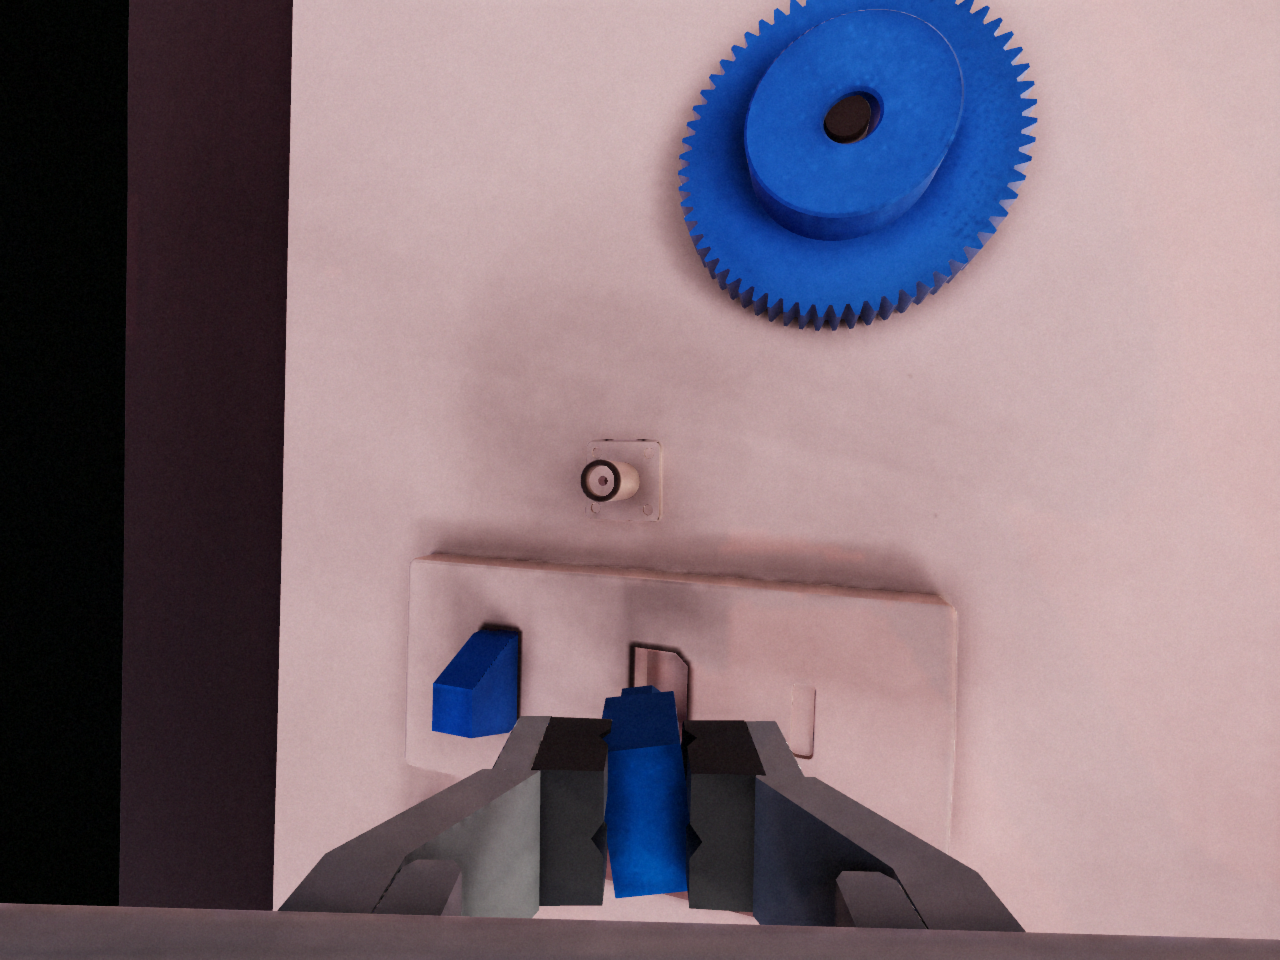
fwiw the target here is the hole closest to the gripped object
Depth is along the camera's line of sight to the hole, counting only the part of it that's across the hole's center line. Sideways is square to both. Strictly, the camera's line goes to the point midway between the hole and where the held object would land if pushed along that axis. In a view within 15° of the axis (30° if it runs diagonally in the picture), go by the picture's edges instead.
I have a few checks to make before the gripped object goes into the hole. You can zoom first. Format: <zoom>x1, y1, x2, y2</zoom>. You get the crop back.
<zoom>490, 630, 750, 890</zoom>
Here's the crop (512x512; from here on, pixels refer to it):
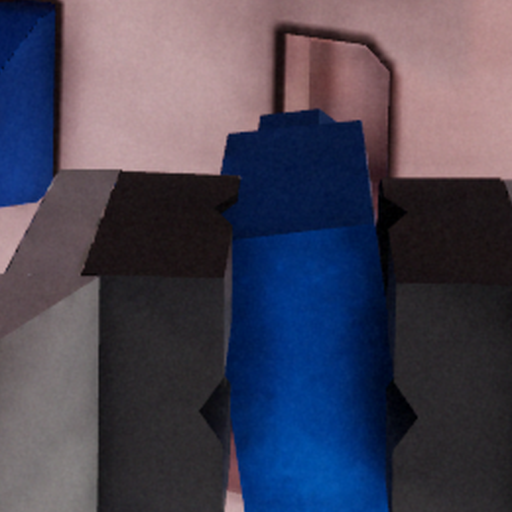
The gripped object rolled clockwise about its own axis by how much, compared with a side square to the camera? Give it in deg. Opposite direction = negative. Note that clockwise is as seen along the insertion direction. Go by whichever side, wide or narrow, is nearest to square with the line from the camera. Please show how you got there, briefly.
Across its leading end, its midline runs from (270, 200) to (352, 190)
Square to the camera, that would run from (270, 194) to (352, 196)
So it's rolled about 8° counterclockwise
Answer: -8
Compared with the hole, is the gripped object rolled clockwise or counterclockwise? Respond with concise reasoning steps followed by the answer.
Across its leading end, its midline runs from (270, 200) to (352, 190)
Matched to the hole, that would run from (270, 194) to (352, 196)
So it's rolled about 9° counterclockwise
Answer: Counterclockwise
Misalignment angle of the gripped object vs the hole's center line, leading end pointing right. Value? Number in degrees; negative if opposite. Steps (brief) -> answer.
Leading end at (311, 195)
20 mm back along its center line: (310, 329)
If it were straight, that would be at (244, 316)
The difference has a component of 64.4 px right
At about 13.65 px/mm, that's 64.4 / 13.65 = 4.7 mm
Its back end leans asin(4.7 / 20) = 14° that way, so its leading end points left
Answer: -14
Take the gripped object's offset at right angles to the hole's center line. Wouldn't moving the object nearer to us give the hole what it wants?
Yes
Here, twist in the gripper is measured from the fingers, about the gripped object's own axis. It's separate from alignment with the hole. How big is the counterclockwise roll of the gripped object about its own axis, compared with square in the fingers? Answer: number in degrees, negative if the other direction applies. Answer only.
8
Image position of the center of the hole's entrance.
(333, 135)
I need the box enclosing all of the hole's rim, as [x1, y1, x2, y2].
[279, 37, 388, 232]
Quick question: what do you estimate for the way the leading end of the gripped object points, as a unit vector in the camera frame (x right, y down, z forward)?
[0.02, -0.03, 1.00]
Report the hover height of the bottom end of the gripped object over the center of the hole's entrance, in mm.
9.5
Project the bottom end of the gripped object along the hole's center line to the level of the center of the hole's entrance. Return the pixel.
(334, 152)
